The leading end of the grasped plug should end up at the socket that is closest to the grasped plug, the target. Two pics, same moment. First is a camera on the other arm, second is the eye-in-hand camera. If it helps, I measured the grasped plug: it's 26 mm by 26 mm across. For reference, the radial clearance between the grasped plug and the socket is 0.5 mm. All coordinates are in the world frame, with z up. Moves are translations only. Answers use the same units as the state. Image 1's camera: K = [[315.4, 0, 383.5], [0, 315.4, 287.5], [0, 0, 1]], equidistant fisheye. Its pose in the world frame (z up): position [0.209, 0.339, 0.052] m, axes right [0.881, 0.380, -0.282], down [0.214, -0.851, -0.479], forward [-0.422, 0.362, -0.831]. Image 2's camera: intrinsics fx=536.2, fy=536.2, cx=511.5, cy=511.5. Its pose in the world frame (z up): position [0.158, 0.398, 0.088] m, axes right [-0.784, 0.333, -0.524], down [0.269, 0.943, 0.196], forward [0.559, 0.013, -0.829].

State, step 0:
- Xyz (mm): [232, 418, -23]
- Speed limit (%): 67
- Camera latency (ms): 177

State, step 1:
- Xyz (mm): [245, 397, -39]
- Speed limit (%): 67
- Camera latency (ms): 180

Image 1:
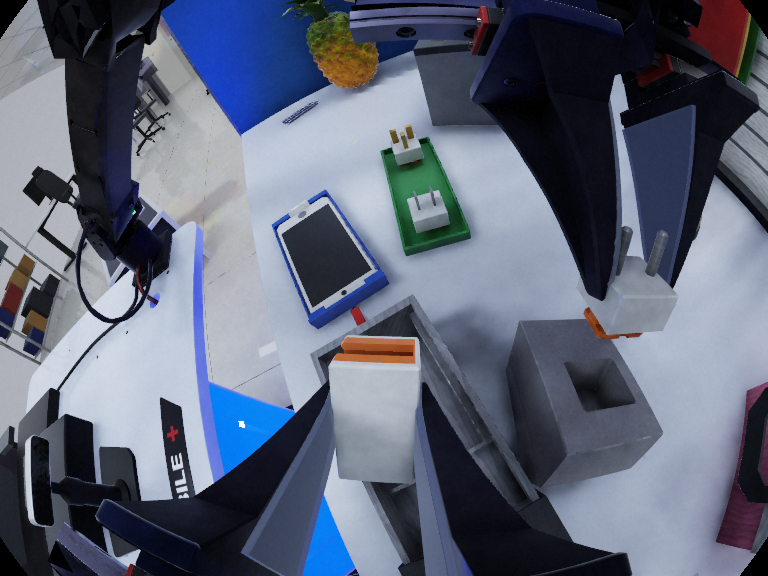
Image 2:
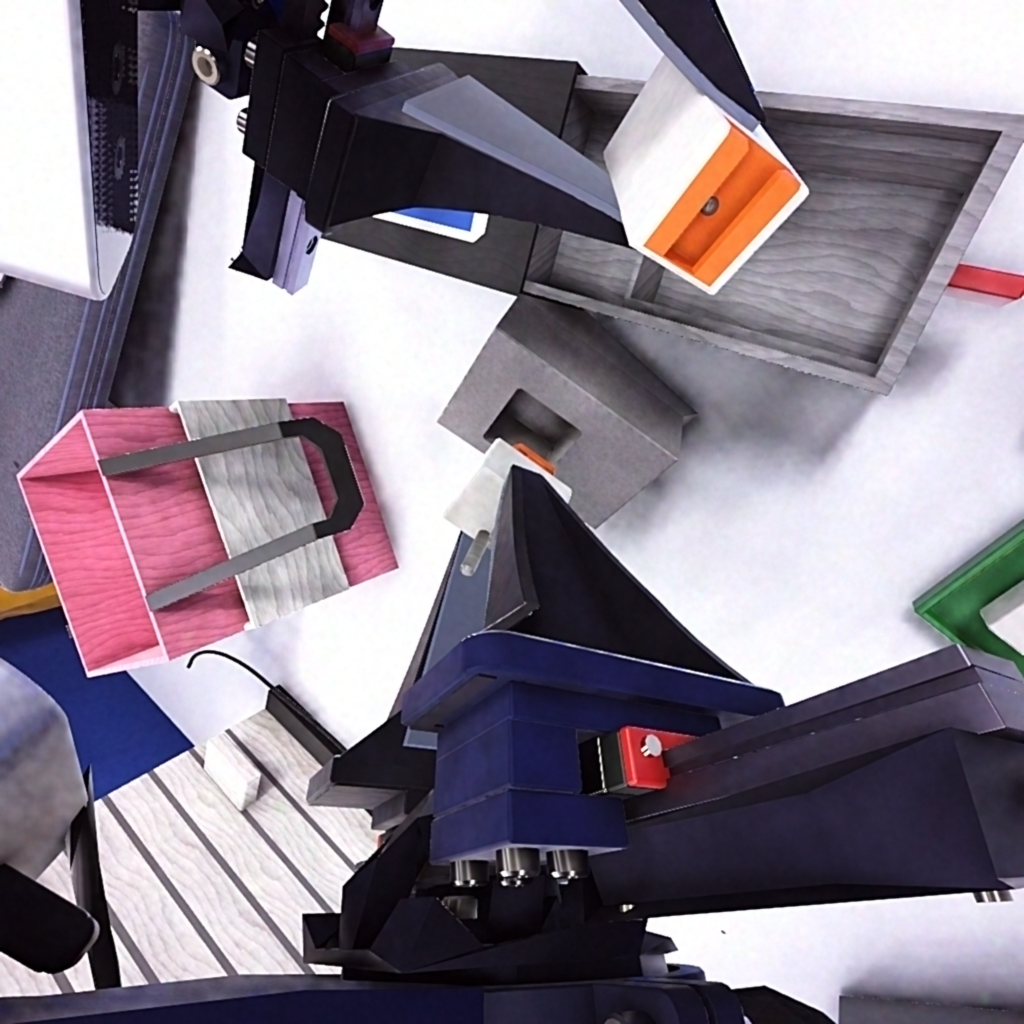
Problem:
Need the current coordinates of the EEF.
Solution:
[245, 397, -39]
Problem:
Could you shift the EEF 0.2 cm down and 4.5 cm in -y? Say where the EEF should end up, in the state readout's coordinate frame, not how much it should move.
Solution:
[245, 352, -41]
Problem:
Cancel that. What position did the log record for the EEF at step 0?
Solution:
[232, 418, -23]
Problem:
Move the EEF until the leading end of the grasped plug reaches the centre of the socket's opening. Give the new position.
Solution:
[252, 384, -66]
